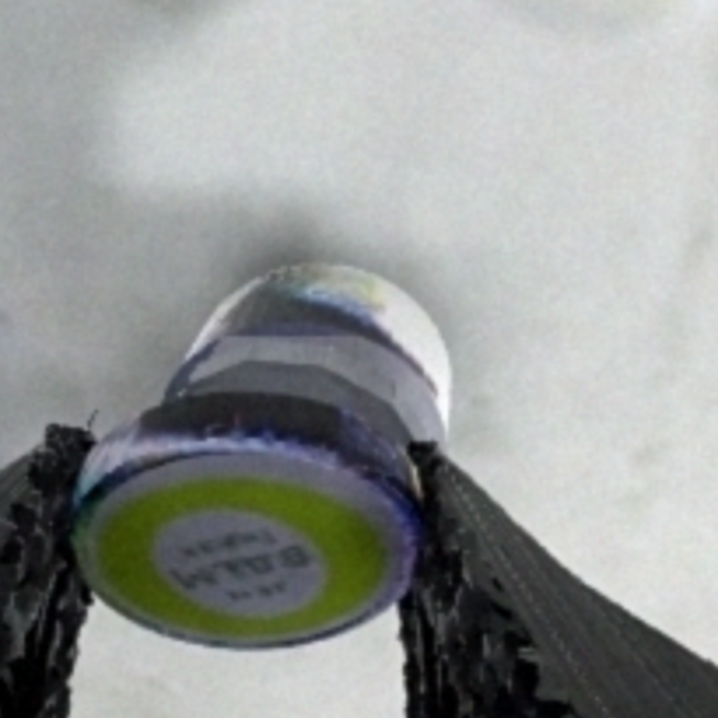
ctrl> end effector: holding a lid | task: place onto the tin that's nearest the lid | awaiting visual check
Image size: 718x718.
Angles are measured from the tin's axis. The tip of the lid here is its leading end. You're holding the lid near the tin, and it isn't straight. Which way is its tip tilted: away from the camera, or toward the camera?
toward
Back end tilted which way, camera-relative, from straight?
Away from the camera.
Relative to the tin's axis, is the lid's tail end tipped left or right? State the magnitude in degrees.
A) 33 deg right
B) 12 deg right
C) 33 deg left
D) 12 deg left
B
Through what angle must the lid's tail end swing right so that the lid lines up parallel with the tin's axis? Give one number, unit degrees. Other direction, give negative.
-12
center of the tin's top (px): [288, 476]
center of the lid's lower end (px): [246, 519]
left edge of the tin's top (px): [157, 430]
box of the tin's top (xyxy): [159, 360, 428, 571]
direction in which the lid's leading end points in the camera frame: [0.00, -0.42, 0.91]
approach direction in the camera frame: [0.19, -0.30, 0.94]
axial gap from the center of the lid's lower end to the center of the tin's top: 10.4 mm
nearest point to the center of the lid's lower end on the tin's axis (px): [271, 530]
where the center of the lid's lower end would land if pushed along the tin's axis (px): [265, 465]
